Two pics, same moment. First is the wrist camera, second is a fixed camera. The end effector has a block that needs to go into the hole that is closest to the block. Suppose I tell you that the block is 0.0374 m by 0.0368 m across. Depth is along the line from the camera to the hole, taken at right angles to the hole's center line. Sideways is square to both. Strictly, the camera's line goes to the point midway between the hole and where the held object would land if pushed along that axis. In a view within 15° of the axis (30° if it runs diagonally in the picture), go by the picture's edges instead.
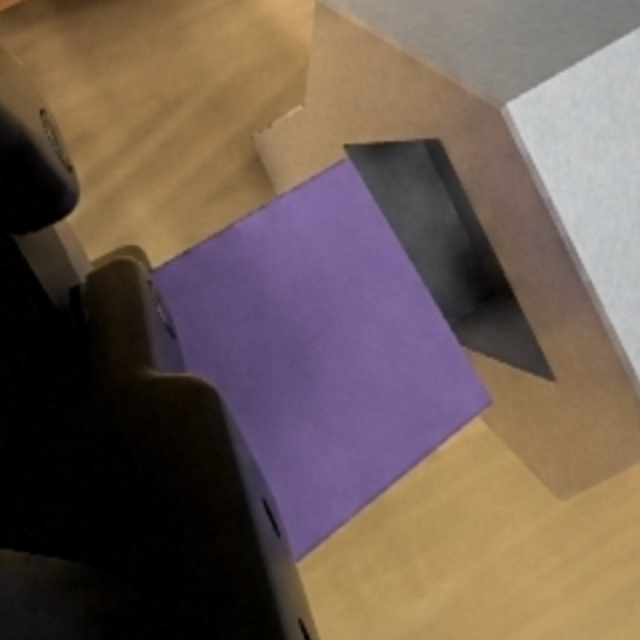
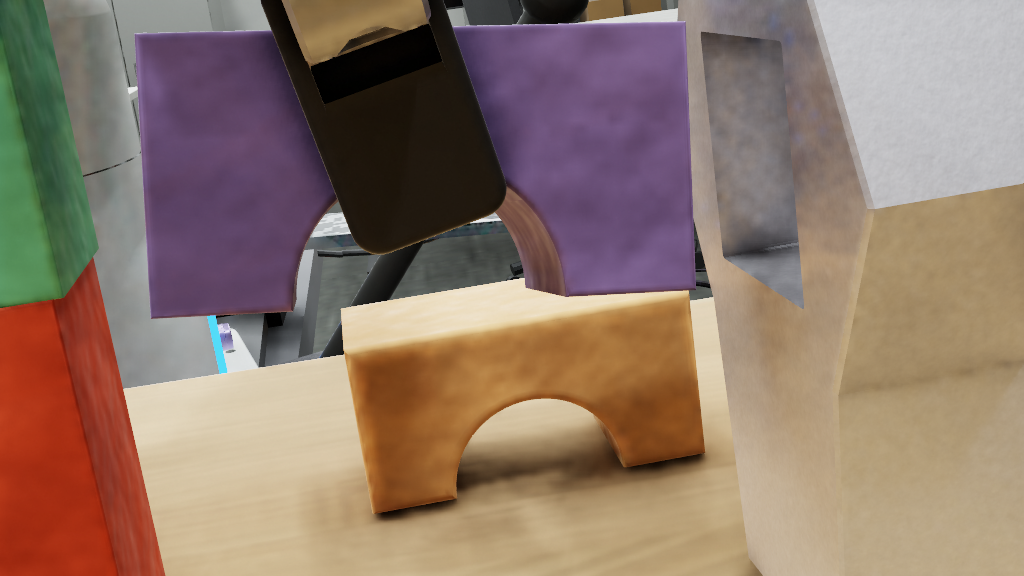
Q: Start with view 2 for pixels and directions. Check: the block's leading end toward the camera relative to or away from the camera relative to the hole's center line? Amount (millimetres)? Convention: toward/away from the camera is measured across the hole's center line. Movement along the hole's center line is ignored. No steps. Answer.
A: Away, 0.5 mm
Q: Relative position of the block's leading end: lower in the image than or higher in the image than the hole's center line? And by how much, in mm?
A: Higher, 2.0 mm
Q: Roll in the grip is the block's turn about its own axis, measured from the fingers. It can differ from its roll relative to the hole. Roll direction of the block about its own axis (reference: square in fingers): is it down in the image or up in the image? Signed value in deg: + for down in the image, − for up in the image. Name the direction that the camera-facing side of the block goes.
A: -14
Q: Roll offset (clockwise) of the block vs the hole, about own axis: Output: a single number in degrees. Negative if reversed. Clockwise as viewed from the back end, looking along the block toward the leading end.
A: -11
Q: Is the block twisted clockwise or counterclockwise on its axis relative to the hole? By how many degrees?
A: Counterclockwise, 11 degrees
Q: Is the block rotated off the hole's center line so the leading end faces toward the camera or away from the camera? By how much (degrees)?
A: Away, 1 degree
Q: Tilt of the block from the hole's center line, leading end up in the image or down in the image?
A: Down
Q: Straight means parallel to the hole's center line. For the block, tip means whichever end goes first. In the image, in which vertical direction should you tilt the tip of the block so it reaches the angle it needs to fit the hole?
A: Up
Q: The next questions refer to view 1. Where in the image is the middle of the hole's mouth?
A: (436, 249)
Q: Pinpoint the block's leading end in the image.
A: (365, 291)
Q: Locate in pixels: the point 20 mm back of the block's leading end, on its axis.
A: (256, 364)
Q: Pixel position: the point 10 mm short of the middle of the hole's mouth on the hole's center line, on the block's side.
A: (384, 281)
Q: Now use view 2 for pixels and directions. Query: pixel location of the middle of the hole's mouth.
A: (748, 161)
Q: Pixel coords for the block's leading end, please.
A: (658, 163)
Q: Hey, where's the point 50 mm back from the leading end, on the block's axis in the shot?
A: (328, 176)
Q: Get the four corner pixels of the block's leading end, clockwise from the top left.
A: (624, 57), (687, 20), (697, 290), (634, 282)
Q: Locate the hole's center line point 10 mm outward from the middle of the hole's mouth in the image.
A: (686, 171)
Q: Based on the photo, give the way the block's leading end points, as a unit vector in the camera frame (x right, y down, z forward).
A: [0.99, -0.05, 0.15]
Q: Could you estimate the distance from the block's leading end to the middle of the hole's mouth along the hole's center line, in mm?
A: 14.0 mm
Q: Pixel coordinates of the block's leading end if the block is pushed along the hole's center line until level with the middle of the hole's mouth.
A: (745, 149)
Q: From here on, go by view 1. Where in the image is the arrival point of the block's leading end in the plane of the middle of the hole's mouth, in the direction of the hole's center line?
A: (439, 245)
